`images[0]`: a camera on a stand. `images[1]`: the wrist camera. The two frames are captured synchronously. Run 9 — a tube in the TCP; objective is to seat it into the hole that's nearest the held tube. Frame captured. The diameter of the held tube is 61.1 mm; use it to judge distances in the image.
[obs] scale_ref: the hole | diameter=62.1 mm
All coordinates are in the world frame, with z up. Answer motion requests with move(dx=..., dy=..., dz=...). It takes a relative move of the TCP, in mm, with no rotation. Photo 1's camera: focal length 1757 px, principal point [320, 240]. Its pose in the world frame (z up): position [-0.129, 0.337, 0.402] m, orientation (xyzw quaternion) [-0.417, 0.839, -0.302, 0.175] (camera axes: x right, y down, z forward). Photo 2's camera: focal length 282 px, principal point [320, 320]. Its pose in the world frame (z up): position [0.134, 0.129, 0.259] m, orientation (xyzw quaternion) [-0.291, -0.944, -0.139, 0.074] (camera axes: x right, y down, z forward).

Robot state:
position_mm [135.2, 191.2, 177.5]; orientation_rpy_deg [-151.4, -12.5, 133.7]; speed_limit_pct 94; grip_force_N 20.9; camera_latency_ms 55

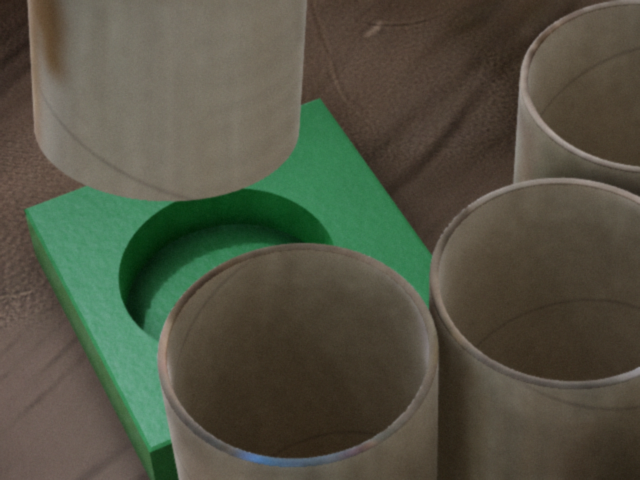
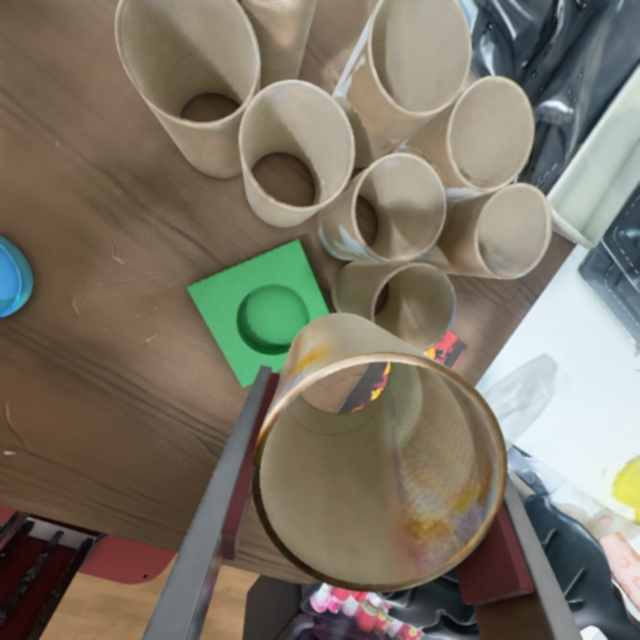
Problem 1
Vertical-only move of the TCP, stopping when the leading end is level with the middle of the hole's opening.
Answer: move(dx=0.0, dy=0.0, dz=-91.6)
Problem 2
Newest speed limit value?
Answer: 94%
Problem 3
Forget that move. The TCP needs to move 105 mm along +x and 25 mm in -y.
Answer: move(dx=105.0, dy=-25.0, dz=0.0)
